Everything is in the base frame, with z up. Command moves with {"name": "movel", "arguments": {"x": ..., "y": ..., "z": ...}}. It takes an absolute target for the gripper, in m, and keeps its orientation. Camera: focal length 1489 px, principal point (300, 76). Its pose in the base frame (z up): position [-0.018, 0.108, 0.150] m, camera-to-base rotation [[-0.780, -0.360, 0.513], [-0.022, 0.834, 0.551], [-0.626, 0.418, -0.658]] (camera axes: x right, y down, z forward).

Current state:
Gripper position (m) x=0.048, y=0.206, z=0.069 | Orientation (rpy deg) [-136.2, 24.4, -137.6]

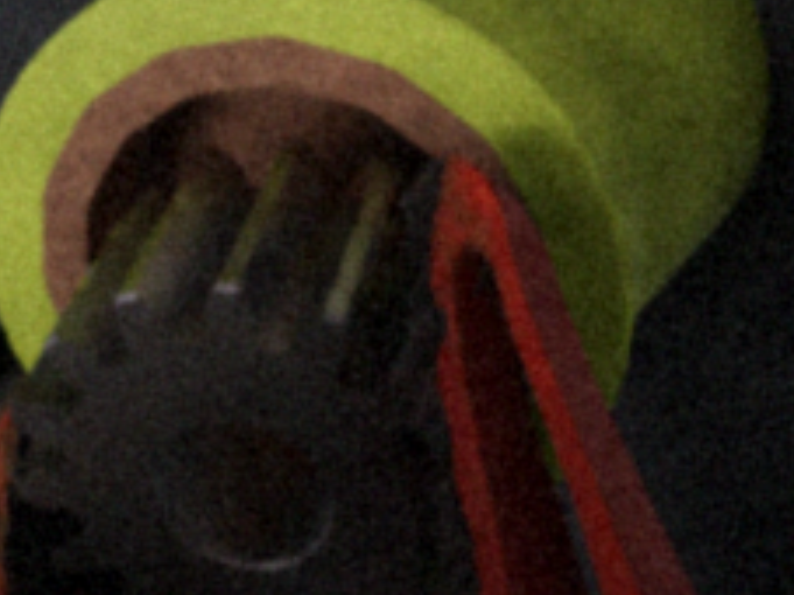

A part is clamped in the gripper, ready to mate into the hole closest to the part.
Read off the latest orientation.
[-136.2, 24.4, -137.6]
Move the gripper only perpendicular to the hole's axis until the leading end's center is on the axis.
{"name": "movel", "arguments": {"x": 0.051, "y": 0.203, "z": 0.070}}
